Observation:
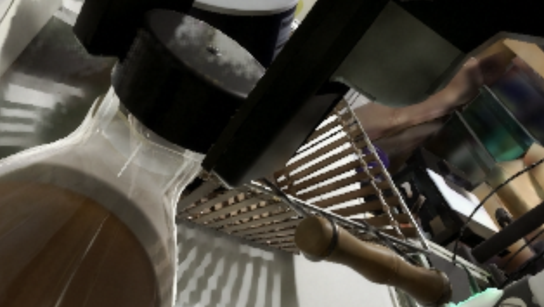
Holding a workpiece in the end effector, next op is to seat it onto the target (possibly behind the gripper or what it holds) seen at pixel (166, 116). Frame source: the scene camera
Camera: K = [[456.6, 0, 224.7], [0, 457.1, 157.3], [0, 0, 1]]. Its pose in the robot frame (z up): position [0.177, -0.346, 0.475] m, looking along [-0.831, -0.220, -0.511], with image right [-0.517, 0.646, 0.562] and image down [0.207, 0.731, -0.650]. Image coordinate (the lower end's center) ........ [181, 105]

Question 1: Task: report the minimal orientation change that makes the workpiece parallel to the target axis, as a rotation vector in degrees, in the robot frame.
[-5, 0, 0]
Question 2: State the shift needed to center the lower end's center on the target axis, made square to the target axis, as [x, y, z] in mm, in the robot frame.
[2.1, -0.4, 0.0]
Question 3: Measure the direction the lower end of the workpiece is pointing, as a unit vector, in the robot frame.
[0.00, 0.08, -1.00]
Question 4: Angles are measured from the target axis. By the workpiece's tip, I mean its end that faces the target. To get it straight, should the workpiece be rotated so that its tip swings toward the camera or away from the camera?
Away from the camera
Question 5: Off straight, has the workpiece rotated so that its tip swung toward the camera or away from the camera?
Toward the camera
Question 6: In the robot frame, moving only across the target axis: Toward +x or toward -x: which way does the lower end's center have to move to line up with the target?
+x
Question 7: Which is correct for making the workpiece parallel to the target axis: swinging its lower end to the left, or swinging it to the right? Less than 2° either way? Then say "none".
left
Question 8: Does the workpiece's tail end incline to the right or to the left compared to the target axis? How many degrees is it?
left, 4.2°
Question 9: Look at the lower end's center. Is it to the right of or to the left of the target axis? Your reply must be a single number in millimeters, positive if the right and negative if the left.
1.2
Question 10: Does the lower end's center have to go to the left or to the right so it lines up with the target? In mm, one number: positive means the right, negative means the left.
-1.2
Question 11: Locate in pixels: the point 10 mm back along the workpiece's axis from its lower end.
[205, 66]
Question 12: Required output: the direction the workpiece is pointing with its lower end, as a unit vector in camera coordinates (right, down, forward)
[-0.51, 0.71, 0.49]
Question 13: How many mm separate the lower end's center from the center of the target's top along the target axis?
3.2 mm
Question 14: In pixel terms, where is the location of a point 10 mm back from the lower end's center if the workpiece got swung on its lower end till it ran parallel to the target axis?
[208, 68]
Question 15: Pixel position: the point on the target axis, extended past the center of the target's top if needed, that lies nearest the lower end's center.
[174, 105]
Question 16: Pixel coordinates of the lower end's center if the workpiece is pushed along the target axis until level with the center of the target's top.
[173, 116]
